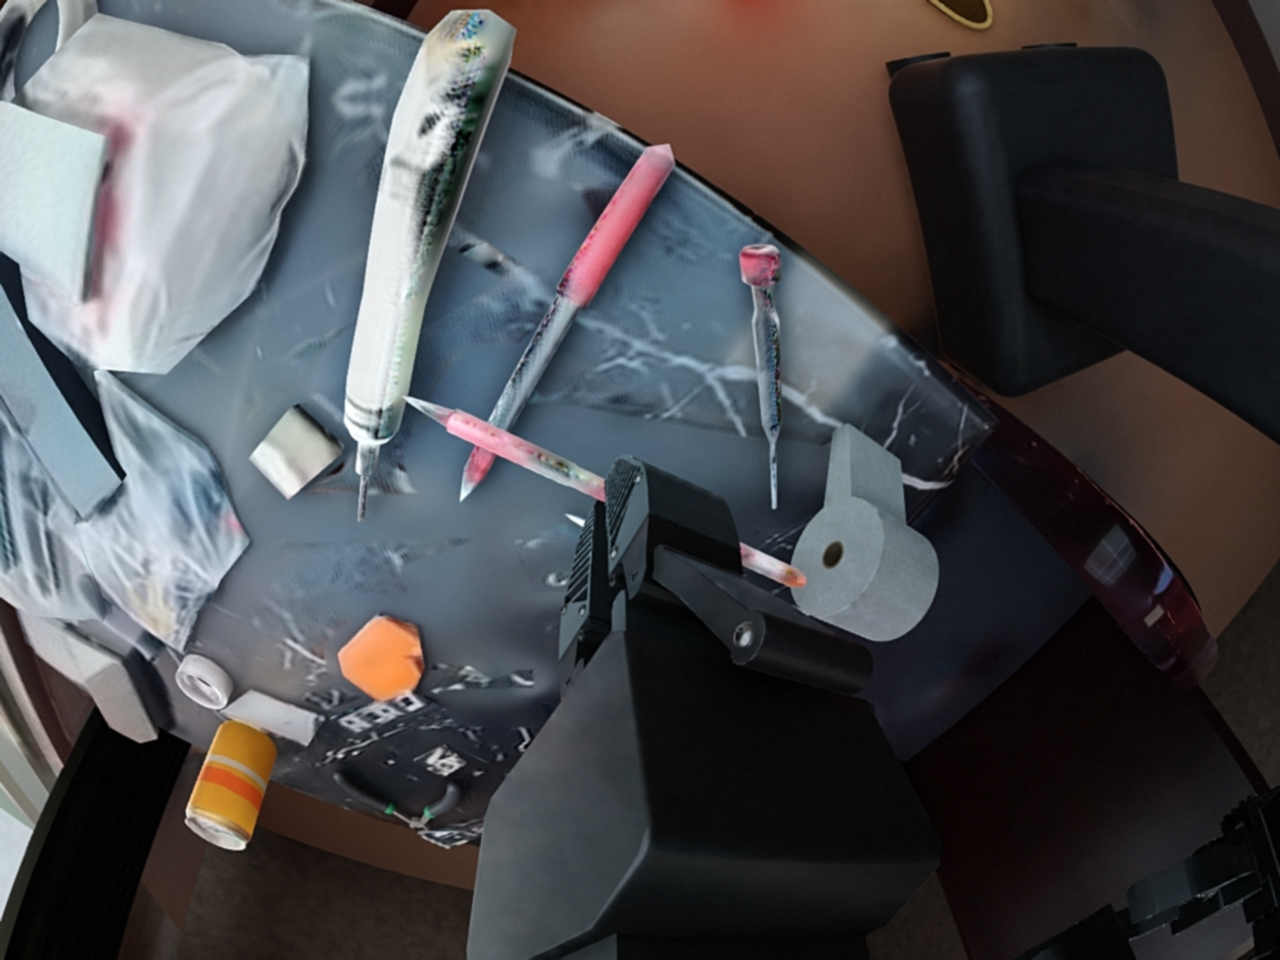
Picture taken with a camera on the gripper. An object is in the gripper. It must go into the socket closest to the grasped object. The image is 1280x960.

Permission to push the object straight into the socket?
No. Tilt the object's rear end 10 degrees nearer to the camera, pivoting on its leading end. Shift the object 15 mm toward the top of the picture and 7 mm further from the camera. Then slide it straight in.
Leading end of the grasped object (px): (803, 582)
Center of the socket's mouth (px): (832, 554)
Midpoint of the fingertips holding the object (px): (633, 497)
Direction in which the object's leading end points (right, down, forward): [0.89, 0.42, 0.17]
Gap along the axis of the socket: 13 mm
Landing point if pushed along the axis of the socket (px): (826, 592)
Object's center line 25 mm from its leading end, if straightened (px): (754, 560)
